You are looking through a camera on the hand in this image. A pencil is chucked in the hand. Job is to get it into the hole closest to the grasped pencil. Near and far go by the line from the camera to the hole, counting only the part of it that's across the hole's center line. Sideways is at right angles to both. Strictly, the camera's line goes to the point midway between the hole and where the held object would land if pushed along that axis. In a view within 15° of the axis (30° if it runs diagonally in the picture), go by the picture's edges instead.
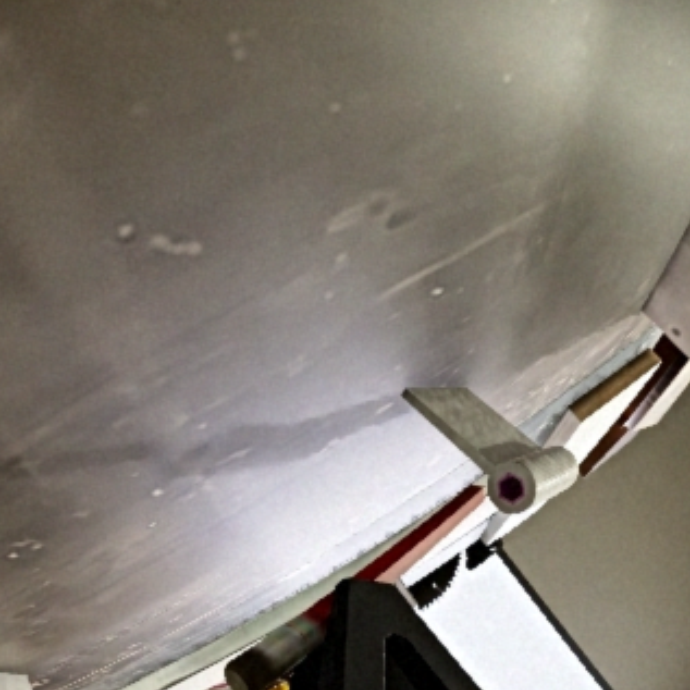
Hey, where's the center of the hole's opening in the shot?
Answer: x=510, y=488

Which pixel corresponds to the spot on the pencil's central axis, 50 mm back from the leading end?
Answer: x=419, y=541

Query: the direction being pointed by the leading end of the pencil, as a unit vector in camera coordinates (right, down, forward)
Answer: [0.47, -0.11, 0.87]

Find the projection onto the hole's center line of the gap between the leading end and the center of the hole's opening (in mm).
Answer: 19.8 mm

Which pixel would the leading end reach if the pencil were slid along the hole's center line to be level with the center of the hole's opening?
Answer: x=508, y=477

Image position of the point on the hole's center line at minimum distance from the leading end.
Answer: x=487, y=498

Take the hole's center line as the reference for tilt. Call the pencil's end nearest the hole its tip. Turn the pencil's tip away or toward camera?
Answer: toward

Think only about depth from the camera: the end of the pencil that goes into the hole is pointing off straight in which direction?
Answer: Away from the camera

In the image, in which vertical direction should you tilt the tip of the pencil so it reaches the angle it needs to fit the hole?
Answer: Down
